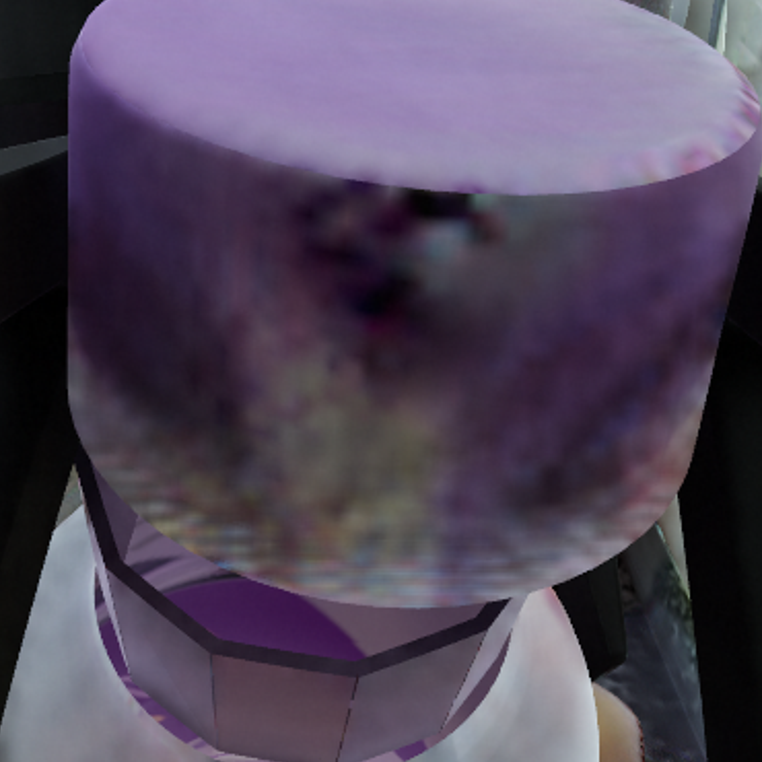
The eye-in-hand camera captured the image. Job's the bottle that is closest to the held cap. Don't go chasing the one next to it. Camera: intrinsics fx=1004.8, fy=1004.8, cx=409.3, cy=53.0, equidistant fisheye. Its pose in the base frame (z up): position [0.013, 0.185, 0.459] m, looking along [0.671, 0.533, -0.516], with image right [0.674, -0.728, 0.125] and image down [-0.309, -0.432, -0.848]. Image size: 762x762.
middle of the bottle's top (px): (322, 455)
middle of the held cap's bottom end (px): (385, 372)
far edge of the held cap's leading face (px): (402, 227)
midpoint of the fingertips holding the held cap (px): (394, 221)
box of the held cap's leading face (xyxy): [68, 224, 692, 613]
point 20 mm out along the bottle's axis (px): (340, 297)
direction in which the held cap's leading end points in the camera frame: [-0.11, 0.94, 0.32]
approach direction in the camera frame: [-0.13, 0.85, 0.52]
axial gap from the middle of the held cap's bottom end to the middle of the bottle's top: 12.3 mm
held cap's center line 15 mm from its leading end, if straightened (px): (409, 232)
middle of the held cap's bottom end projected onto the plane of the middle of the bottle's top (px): (369, 462)
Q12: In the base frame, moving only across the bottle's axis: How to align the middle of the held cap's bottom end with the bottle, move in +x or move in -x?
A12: -x
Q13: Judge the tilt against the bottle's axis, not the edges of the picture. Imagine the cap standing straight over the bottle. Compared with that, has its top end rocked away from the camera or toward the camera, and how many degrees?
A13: Away from the camera, 13 degrees.
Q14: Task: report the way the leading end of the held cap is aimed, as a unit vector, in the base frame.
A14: [-0.15, -0.16, -0.98]
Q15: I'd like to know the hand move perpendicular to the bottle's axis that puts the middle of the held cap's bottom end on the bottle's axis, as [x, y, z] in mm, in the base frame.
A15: [-2.6, 3.3, 0.0]
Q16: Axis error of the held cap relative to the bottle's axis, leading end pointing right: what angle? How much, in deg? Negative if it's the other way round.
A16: 2
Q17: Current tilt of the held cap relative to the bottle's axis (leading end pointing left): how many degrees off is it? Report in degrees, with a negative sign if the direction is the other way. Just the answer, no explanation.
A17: -2
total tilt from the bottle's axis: 13°
